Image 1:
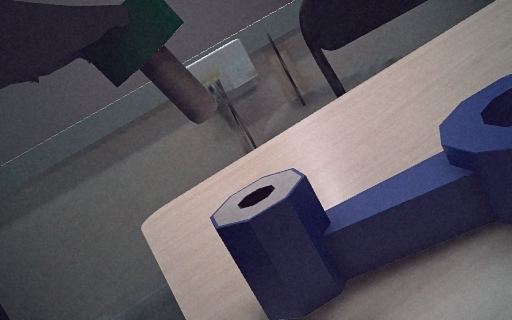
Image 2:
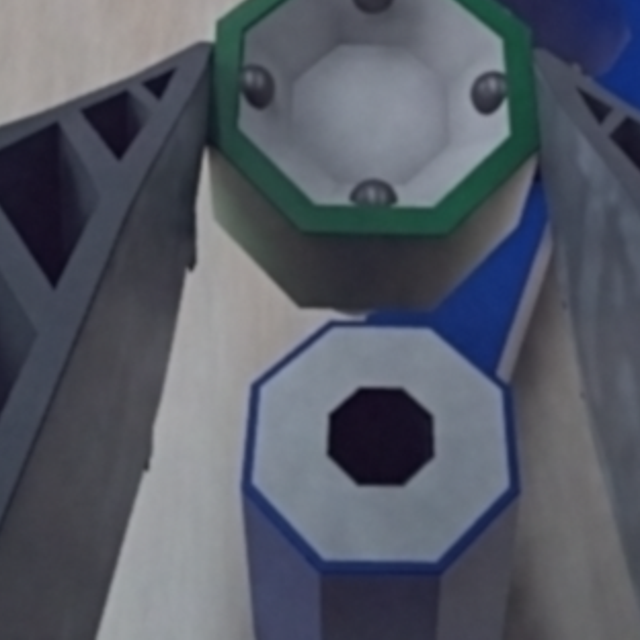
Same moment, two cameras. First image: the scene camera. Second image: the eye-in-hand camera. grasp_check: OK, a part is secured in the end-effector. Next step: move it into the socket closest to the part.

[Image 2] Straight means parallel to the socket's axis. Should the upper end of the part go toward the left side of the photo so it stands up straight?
Yes
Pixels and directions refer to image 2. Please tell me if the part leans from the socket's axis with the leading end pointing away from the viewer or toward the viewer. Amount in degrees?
Away, 15 degrees
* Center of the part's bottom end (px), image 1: (208, 115)
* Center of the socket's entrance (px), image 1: (256, 196)
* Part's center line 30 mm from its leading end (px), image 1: (145, 50)
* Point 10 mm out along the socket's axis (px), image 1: (242, 172)
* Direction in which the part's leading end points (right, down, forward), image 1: [0.66, 0.68, 0.31]
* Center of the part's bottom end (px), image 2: (354, 277)
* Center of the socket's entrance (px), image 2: (380, 435)
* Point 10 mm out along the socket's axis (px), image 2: (381, 390)
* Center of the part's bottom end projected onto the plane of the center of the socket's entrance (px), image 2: (354, 437)
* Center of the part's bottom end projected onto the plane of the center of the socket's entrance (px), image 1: (253, 195)
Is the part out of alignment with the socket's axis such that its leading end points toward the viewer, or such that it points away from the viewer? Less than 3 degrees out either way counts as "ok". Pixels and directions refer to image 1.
Away
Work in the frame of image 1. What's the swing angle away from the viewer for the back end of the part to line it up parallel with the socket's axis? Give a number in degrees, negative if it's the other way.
4
